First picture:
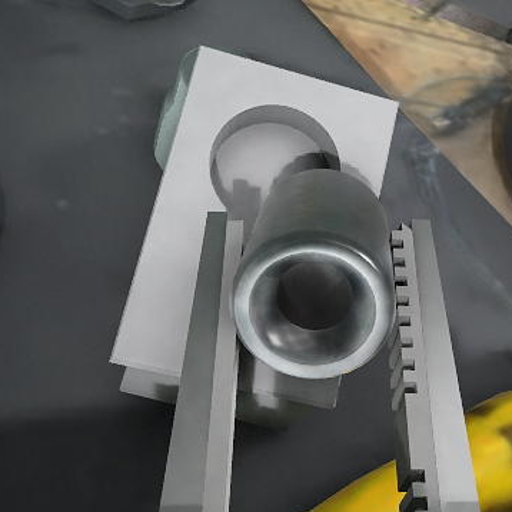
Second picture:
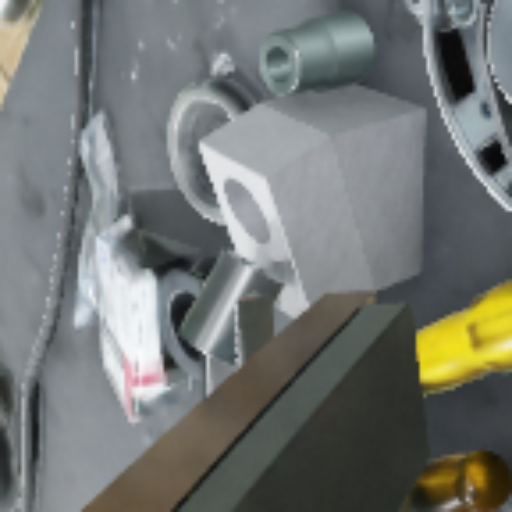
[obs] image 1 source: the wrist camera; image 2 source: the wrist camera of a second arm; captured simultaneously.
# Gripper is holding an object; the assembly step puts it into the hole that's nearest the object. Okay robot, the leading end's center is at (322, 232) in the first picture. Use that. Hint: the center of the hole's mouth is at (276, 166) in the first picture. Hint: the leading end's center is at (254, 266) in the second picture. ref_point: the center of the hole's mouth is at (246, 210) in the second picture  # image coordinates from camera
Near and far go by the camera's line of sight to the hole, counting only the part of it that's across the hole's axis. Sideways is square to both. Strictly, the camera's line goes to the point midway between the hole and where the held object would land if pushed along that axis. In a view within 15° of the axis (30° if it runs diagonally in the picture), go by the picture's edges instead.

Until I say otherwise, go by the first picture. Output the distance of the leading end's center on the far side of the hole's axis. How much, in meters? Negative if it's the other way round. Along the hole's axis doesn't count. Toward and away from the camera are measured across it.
-0.012
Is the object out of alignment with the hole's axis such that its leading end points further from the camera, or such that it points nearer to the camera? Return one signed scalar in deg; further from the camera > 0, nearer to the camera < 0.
35.5
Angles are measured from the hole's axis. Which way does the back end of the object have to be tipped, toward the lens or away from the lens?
Away from the lens
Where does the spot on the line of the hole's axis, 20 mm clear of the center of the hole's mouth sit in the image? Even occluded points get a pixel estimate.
(284, 134)
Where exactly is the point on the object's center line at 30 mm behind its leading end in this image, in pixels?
(314, 297)
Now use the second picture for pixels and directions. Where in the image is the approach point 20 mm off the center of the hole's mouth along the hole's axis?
(204, 239)
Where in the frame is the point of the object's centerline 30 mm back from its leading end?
(215, 337)
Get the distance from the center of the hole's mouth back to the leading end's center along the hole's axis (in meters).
0.010 m
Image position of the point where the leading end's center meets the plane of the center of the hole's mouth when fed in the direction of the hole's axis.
(274, 252)
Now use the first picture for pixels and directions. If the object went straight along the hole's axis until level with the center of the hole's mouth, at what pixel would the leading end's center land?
(316, 241)
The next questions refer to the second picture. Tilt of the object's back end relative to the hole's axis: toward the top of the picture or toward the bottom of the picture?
down
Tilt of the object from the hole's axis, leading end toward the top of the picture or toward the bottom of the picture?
up
